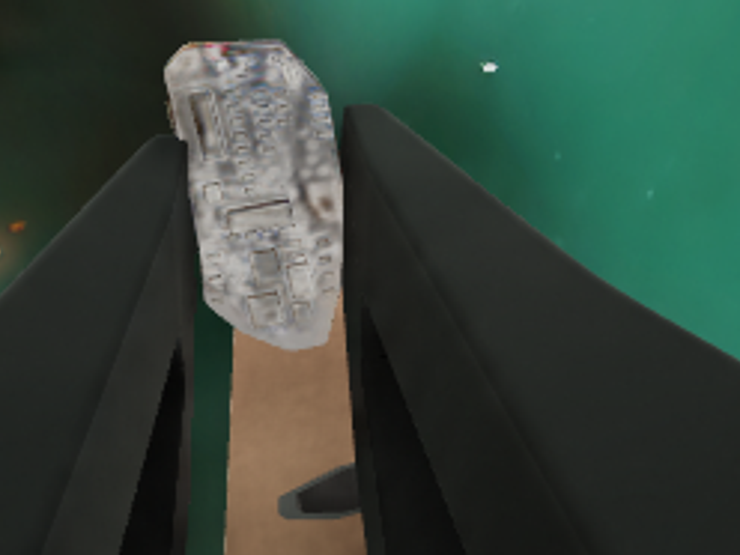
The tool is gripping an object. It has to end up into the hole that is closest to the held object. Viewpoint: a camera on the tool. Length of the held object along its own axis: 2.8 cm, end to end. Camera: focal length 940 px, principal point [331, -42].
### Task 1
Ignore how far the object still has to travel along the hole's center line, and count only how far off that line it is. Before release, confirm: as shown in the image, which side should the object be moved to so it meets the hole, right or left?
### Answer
Right

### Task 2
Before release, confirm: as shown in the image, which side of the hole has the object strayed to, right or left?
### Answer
Left

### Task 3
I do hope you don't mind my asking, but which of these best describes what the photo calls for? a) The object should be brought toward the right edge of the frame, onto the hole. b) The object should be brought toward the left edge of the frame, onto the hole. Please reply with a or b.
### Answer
a

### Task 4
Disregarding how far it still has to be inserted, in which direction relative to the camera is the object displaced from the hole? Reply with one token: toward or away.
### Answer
away

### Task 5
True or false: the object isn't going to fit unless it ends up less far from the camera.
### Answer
True

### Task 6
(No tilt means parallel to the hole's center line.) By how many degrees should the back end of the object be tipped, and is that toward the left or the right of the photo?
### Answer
6.0°, toward the left.
